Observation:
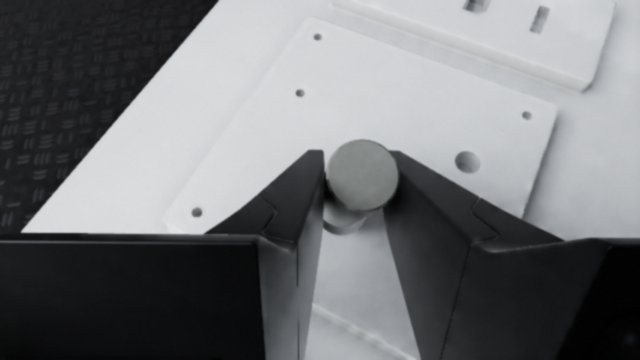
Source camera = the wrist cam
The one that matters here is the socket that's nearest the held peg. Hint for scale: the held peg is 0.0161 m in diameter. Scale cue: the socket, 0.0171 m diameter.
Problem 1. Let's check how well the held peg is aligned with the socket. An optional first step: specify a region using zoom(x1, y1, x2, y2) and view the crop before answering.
zoom(240, 40, 470, 270)
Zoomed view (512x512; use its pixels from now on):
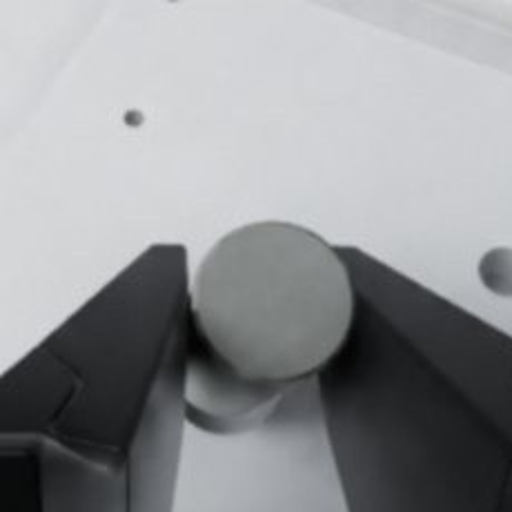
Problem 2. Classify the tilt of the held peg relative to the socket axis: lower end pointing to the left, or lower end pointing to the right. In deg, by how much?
left, 5 degrees
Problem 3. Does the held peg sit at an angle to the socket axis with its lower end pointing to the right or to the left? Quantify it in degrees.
left, 5 degrees
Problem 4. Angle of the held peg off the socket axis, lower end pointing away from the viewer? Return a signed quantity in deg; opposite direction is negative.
15
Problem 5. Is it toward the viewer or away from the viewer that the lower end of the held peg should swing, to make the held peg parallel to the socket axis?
toward
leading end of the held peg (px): [225, 362]
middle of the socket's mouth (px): [226, 380]
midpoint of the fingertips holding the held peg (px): [239, 287]
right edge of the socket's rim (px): [281, 382]
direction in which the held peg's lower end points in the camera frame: [-0.05, 0.18, 0.98]
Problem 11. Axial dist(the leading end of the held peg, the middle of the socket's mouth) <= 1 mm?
no
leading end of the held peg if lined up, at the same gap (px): [226, 366]
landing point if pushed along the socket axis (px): [224, 377]
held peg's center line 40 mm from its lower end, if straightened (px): [229, 227]
